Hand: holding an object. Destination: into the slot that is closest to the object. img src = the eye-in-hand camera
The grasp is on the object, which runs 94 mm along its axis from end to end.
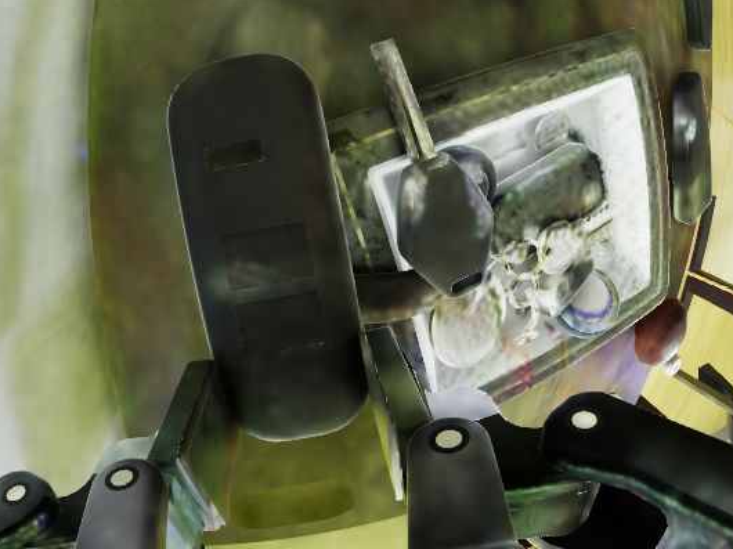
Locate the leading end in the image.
[306, 433]
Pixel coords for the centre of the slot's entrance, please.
[291, 504]
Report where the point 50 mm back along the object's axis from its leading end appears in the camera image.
[265, 240]
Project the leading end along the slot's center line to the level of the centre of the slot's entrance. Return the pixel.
[323, 497]
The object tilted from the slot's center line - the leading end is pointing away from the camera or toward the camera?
toward
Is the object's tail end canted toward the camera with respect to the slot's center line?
no
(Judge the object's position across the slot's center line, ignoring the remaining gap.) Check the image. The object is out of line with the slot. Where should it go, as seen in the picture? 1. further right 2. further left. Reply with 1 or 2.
2
